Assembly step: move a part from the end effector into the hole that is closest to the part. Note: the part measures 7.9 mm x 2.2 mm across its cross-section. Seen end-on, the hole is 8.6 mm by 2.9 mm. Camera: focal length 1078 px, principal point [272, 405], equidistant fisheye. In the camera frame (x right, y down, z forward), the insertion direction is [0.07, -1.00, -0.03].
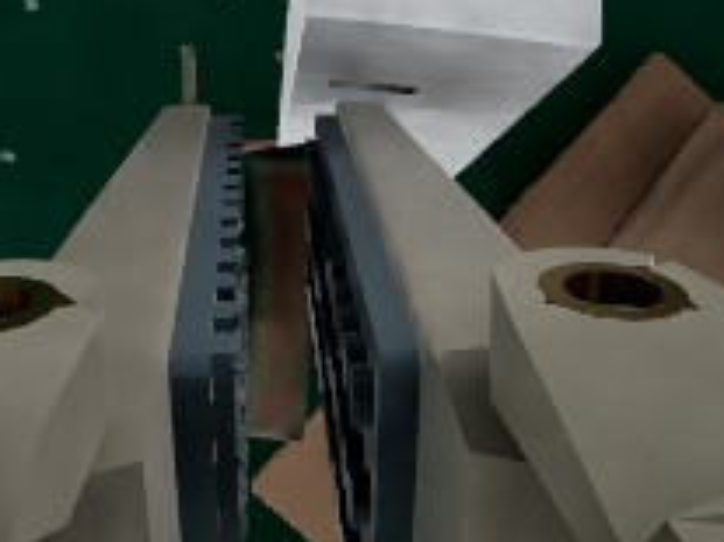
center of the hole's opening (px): [373, 87]

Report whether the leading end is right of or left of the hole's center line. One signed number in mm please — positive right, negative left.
-8.0

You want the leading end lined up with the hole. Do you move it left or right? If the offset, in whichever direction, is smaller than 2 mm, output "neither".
right
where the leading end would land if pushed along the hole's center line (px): [292, 87]
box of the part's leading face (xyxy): [247, 137, 329, 144]
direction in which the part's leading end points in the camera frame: [0.08, -1.00, -0.04]
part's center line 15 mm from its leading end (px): [277, 290]
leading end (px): [288, 140]

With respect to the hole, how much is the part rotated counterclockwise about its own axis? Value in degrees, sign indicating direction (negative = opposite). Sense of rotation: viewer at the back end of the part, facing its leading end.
16

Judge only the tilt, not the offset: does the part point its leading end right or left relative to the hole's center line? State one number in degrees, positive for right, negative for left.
0
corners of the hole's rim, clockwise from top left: [330, 79], [419, 87], [414, 95], [328, 87]

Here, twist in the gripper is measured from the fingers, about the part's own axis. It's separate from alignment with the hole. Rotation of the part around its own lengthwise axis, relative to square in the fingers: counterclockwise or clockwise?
counterclockwise
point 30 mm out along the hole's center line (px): [352, 392]
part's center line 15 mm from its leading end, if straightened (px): [277, 290]

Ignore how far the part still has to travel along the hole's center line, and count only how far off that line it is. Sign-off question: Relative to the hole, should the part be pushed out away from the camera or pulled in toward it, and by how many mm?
In toward the camera, 2.2 mm

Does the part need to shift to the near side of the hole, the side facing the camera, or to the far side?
near
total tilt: 1°
